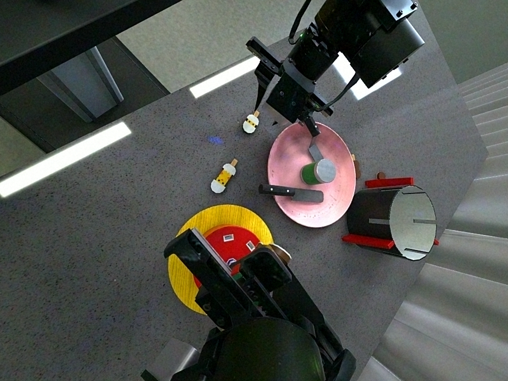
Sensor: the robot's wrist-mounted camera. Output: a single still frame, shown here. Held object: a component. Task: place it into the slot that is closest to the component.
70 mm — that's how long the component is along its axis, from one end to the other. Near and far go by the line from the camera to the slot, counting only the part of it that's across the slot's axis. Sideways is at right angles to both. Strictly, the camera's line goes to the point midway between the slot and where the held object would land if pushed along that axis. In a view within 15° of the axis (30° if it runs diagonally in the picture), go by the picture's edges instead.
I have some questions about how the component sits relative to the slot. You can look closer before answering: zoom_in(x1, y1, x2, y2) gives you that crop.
zoom_in(190, 200, 290, 300)
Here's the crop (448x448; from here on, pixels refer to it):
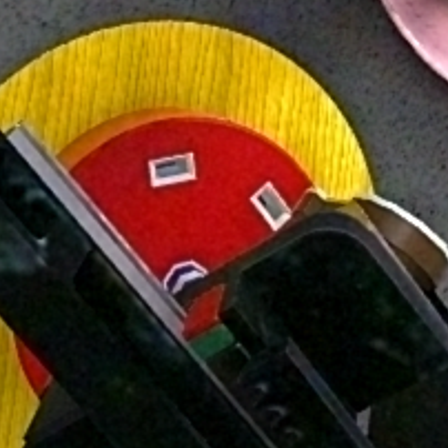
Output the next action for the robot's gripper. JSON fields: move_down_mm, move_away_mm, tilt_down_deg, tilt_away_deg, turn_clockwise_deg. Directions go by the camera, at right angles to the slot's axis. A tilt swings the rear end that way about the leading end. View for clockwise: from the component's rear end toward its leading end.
{"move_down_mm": 0.2, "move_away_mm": 0.7, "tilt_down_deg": 7, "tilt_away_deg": 2, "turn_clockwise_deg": 10}
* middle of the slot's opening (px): [271, 206]
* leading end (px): [299, 221]
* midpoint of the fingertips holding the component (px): [379, 247]
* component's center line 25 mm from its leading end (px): [336, 229]
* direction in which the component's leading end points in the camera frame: [-0.39, 0.19, 0.90]
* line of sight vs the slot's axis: 23°
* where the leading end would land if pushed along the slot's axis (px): [270, 205]
